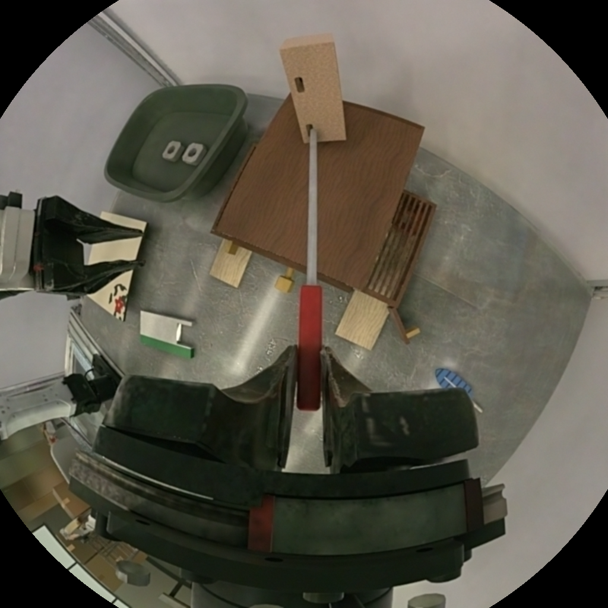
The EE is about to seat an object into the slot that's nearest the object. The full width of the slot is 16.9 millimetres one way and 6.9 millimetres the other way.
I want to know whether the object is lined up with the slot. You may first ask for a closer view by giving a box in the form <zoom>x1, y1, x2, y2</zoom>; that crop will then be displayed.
<zoom>260, 100, 360, 200</zoom>
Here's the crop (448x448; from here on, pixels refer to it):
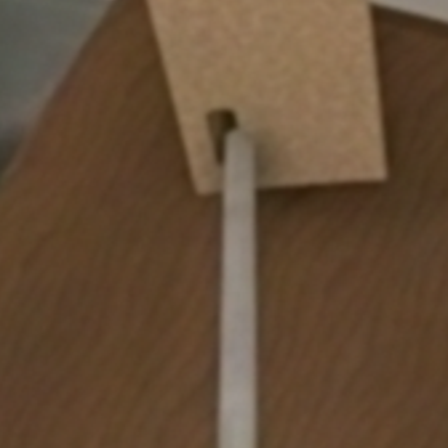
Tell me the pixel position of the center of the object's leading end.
(239, 156)
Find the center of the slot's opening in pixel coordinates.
(225, 137)
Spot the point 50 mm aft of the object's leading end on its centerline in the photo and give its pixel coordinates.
(239, 293)
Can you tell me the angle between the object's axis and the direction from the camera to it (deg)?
35°
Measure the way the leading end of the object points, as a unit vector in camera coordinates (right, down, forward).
[0.03, -0.96, 0.27]
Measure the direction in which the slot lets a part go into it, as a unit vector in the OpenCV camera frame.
[0.05, -0.95, 0.30]
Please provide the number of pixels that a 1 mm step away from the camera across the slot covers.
3.4
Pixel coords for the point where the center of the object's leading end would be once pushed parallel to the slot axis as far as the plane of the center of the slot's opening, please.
(240, 145)
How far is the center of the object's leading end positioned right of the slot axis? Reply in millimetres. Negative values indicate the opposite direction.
3.5
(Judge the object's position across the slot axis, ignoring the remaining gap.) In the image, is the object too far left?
No
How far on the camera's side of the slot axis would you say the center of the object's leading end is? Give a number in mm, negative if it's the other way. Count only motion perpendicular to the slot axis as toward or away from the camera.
-2.0
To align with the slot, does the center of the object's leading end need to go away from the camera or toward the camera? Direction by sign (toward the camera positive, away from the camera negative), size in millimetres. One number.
2.0
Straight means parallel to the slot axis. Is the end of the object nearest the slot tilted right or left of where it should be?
left
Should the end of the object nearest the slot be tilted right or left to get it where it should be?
right
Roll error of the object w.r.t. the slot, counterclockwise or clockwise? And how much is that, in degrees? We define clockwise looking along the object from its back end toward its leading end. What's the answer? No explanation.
clockwise, 9°
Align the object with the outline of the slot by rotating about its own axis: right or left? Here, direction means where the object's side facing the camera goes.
left
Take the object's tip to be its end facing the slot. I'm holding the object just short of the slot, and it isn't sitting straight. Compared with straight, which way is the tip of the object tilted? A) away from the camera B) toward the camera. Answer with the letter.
B
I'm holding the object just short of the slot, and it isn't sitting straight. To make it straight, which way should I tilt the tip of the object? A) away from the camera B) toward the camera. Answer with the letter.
A
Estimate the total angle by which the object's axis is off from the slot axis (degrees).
2°
